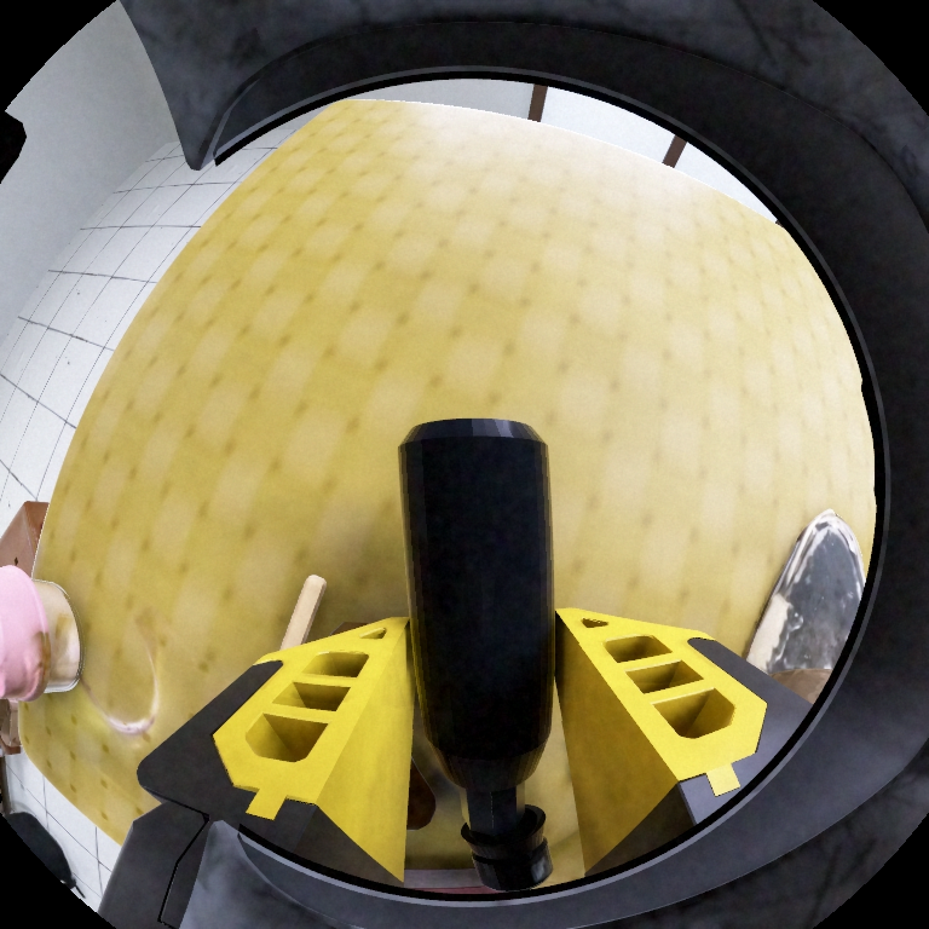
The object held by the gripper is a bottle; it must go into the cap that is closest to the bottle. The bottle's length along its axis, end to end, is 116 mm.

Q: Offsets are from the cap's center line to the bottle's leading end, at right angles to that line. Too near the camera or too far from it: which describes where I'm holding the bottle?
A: Too far from it.
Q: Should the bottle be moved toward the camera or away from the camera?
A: toward the camera
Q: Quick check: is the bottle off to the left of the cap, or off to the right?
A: It's off to the left.
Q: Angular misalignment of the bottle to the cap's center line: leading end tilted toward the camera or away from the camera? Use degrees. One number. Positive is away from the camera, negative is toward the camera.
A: 14
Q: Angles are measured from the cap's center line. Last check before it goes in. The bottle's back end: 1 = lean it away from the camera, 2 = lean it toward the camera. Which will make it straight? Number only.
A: 1
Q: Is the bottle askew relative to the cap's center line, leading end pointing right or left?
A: left
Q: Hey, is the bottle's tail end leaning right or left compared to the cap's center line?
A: right
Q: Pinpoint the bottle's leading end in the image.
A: [493, 814]
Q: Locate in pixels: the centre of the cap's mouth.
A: [503, 824]
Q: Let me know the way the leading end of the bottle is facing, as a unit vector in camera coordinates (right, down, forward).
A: [0.06, 1.00, -0.03]
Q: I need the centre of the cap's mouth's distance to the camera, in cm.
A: 14.0 cm
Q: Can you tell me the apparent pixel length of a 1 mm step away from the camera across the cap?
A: 1.7
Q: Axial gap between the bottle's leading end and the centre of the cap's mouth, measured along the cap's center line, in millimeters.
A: 3.8 mm
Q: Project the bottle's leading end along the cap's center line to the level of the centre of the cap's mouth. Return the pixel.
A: [495, 823]
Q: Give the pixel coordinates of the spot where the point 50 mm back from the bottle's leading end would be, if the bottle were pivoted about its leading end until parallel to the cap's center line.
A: [459, 675]
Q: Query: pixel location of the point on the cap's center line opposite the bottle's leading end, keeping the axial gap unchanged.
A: [501, 816]
